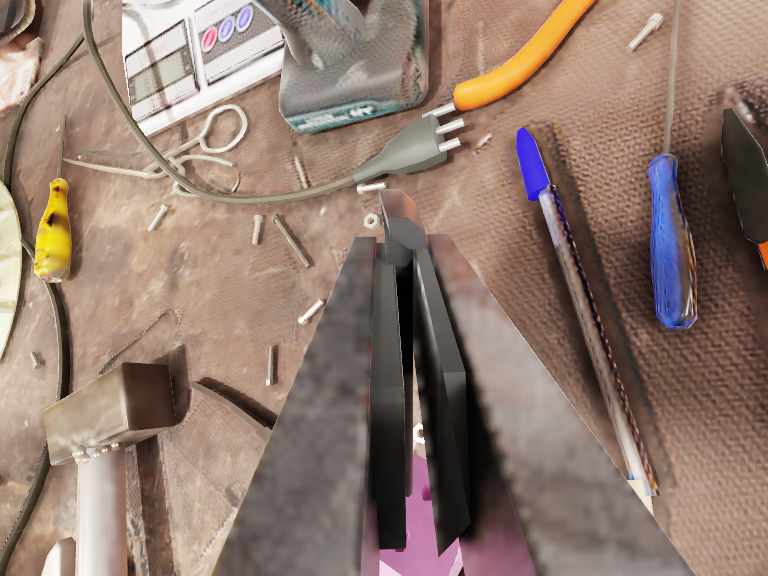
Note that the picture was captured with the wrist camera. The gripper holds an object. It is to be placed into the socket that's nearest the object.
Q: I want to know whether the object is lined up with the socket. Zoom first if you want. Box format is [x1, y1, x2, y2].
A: [270, 336, 510, 576]
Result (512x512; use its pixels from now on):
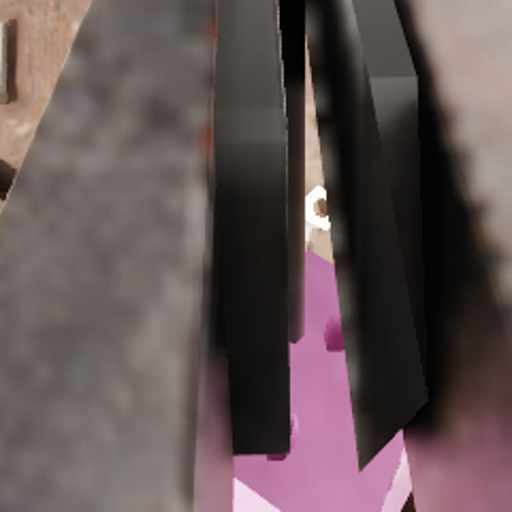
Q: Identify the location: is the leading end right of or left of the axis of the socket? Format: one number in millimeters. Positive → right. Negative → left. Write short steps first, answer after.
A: Leading end at [298, 337], socket at [280, 435]
Gap along the axis ≈ 17.6 mm
Pushed straight in, it lands at [277, 429]
Its miss has a component of 4.5 px left
Scale that way ≈ 8.87 px/mm
Offset = 4.5 / 8.87 = 0.5 mm
Final answer: -0.5
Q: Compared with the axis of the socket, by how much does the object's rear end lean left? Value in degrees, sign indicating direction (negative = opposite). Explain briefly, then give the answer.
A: Leading end at [298, 337]
30 mm back along its center line: [287, 123]
If it were straight, that would be at [345, 128]
The difference has a component of 58.1 px left
At about 11.51 px/mm, that's 58.1 / 11.51 = 5.0 mm
Its rear end leans asin(5.0 / 30) = 10° that way, so its leading end points right
Final answer: 10
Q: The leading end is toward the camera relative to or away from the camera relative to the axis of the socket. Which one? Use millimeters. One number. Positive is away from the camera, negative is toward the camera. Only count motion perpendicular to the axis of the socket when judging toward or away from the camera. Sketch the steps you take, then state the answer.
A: Leading end at [298, 337], socket at [280, 435]
Gap along the axis ≈ 17.6 mm
Pushed straight in, it lands at [277, 429]
Its miss has a component of 4.4 px away from the camera
Scale that way ≈ 8.9 px/mm
Offset = 4.4 / 8.9 = 0.5 mm
Final answer: 0.5
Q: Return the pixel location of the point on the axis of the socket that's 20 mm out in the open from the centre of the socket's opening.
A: [305, 328]
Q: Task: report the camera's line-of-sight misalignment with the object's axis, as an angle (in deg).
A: 34
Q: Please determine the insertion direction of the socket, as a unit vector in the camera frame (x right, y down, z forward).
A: [-0.11, 0.87, 0.49]
